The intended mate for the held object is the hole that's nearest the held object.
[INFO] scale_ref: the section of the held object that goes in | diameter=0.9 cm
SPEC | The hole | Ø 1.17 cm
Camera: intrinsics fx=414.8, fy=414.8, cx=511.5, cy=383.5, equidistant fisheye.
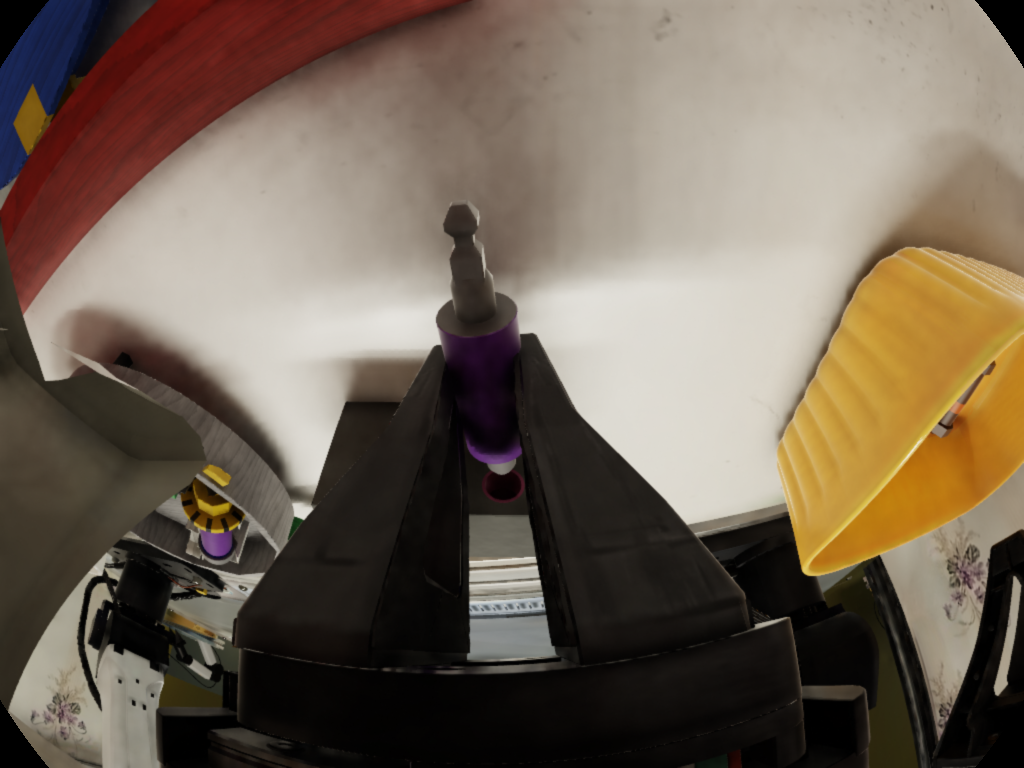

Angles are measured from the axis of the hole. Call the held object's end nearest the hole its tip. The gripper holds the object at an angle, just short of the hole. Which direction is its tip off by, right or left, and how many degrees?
Right, 6.5 degrees

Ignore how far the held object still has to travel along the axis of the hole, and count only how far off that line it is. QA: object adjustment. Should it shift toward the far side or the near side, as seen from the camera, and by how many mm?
Near side, 3 mm
